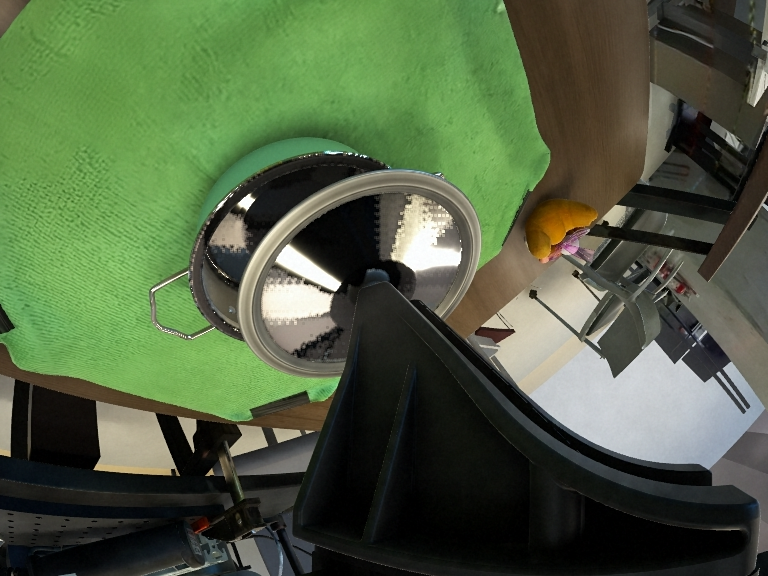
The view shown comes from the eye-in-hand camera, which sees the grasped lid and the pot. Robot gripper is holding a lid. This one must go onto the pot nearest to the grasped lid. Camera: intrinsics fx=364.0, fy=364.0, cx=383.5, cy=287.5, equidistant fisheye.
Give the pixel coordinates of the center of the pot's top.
[313, 267]
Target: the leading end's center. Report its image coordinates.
[369, 290]
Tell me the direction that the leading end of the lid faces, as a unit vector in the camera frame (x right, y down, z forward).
[-0.43, -0.64, 0.64]
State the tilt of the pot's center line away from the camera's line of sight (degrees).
47 degrees
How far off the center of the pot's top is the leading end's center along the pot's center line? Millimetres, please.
22 mm
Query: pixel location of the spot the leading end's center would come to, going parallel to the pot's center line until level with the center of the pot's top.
[346, 253]
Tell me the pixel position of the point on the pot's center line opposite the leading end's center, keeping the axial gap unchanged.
[333, 305]
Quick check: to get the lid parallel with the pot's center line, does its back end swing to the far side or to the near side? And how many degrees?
far side, 5 degrees
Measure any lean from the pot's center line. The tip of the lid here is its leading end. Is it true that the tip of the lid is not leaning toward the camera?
Yes
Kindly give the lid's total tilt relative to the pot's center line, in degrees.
5 degrees
